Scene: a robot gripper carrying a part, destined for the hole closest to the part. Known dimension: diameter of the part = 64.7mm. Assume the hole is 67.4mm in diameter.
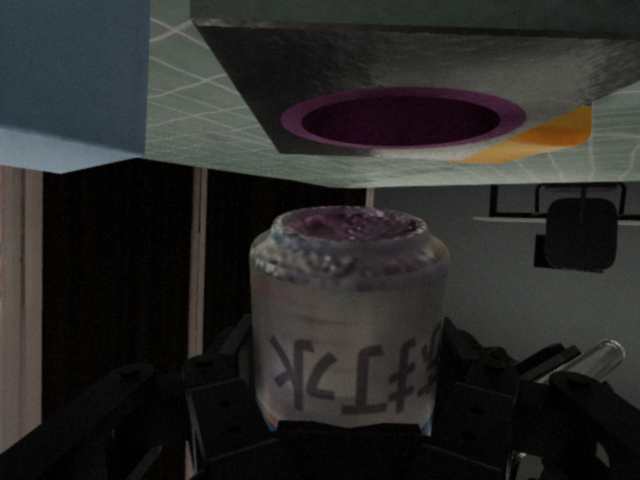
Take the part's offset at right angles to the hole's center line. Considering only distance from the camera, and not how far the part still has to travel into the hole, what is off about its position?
It is too close to the camera

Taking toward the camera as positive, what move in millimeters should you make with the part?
-15 mm

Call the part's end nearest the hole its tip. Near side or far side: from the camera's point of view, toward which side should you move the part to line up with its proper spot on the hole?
Far side

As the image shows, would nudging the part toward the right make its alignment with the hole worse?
No

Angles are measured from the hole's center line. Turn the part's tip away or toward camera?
away

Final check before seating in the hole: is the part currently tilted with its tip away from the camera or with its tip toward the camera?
It is tilted with its tip 14° toward the camera.
